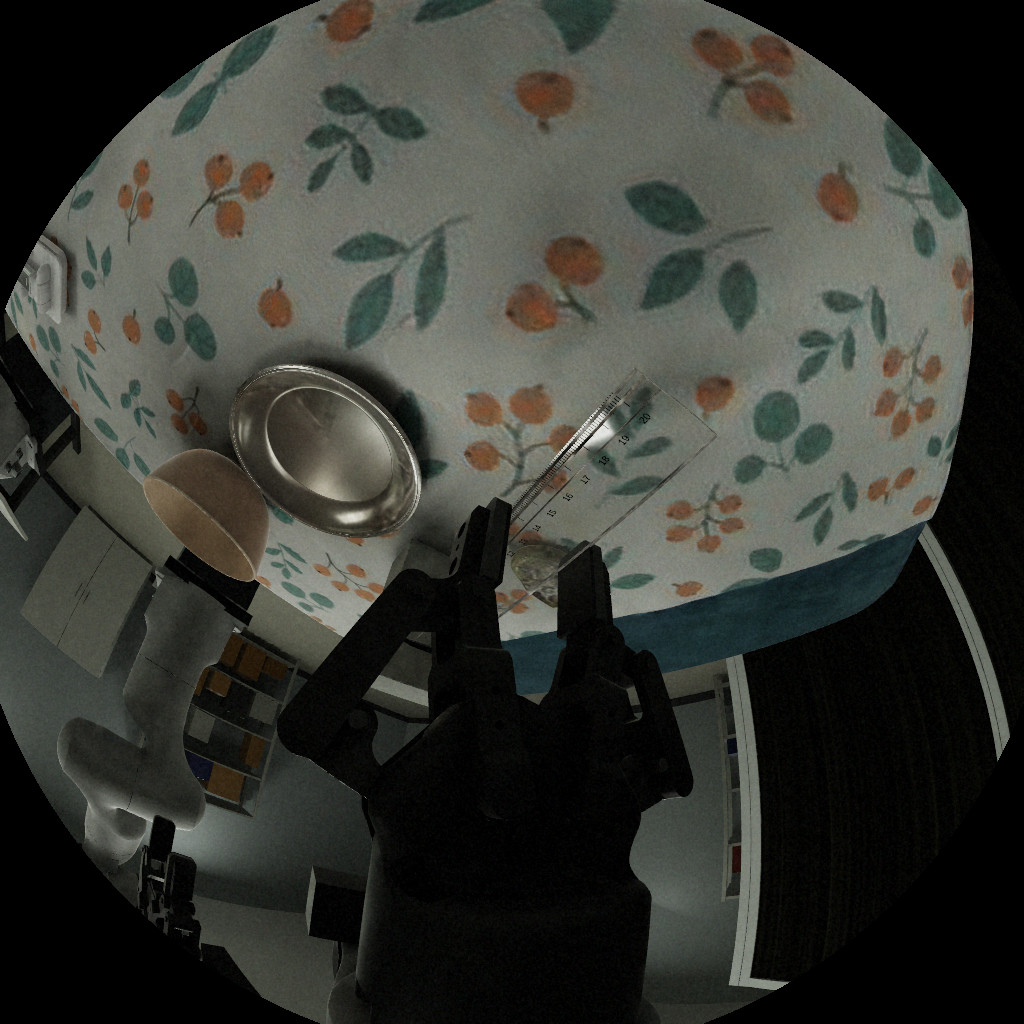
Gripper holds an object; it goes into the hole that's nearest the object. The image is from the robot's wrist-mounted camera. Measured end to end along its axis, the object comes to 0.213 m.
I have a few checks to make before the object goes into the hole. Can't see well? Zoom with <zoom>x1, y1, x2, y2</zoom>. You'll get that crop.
<zoom>380, 600, 480, 700</zoom>
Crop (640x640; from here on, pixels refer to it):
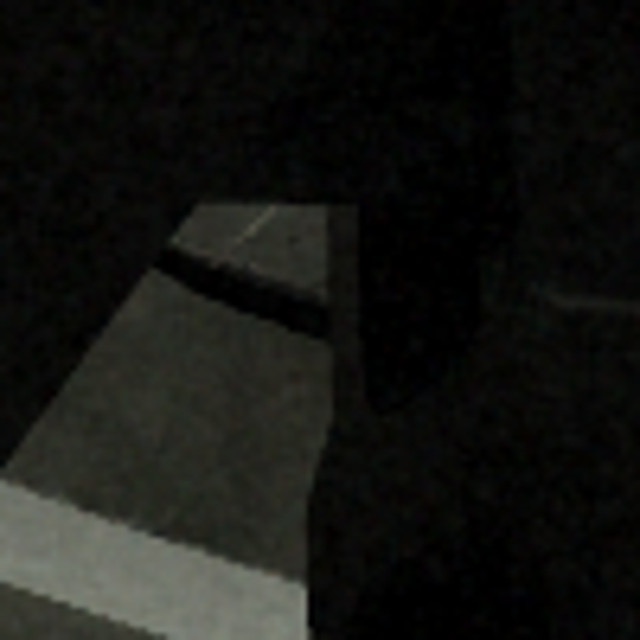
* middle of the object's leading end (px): (293, 290)
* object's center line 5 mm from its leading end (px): (309, 276)
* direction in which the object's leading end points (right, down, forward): [-0.50, 0.57, 0.65]
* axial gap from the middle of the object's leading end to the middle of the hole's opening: 4 mm
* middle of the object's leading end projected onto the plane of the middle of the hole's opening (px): (278, 299)
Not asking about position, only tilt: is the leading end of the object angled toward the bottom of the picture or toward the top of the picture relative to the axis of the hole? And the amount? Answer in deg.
2° down
